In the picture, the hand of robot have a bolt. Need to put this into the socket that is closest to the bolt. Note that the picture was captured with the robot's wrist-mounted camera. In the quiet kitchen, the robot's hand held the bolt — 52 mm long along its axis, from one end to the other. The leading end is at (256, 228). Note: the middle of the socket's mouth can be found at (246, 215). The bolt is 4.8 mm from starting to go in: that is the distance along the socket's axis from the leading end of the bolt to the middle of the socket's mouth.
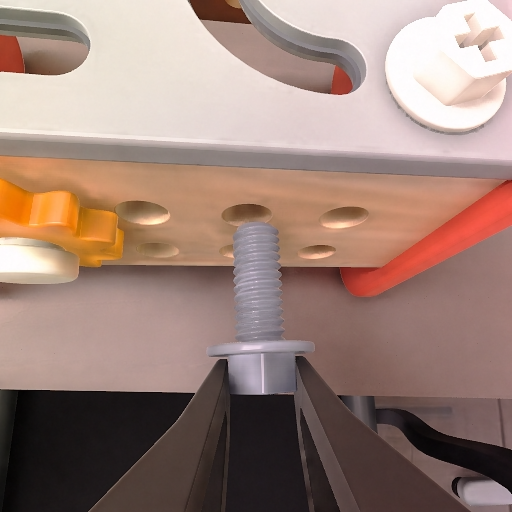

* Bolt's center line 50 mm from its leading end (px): (263, 384)
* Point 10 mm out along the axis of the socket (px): (247, 242)
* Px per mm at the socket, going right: 2.9
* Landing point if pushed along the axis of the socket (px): (256, 216)
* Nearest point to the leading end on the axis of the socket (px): (247, 228)

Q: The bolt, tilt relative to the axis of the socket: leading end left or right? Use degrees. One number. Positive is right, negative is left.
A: 0

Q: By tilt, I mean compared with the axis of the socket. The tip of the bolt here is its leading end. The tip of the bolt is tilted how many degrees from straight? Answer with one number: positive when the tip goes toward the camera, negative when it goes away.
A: +2°
